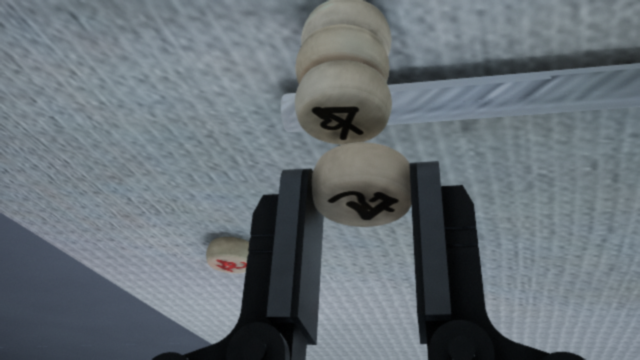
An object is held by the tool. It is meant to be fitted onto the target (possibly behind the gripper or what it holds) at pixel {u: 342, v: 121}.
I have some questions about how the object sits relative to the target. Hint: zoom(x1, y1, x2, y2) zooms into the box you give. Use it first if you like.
zoom(280, 40, 490, 250)
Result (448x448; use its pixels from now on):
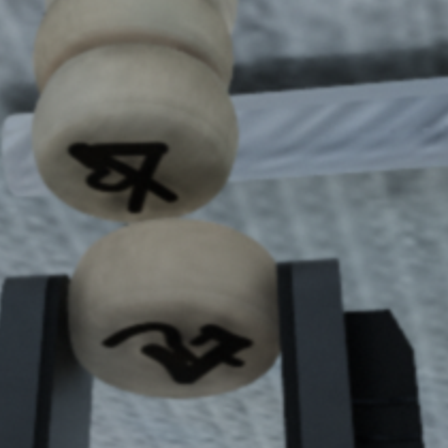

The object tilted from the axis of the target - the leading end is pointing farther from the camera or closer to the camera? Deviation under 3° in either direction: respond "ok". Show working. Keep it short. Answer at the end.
If it were straight, the object would be seen about 58° from end-on
It's seen about 57° from end-on
Its tail end leans 58 - 57 = 1° closer to the camera, so its leading end points farther from the camera
=> ok

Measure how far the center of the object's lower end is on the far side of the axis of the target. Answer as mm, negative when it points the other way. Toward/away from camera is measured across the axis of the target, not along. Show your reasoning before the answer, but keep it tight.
Leading end at (177, 271), target at (132, 174)
Gap along the axis ≈ 12.6 mm
Pushed straight on, it lands at (179, 183)
Its miss has a component of 8.0 px farther from the camera
Scale that way ≈ 4.91 px/mm
Offset = 8.0 / 4.91 = 1.6 mm
=> 1.6

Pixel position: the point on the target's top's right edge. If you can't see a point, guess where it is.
(230, 177)

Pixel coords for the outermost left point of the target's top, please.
(35, 170)

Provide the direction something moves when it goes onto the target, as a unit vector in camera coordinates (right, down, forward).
[0.06, -0.86, 0.51]

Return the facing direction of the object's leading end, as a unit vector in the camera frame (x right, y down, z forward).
[0.05, -0.85, 0.53]

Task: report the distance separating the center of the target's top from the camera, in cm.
15.5 cm

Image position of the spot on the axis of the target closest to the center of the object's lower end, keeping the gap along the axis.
(128, 262)

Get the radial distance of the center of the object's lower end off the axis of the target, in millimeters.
5.9 mm
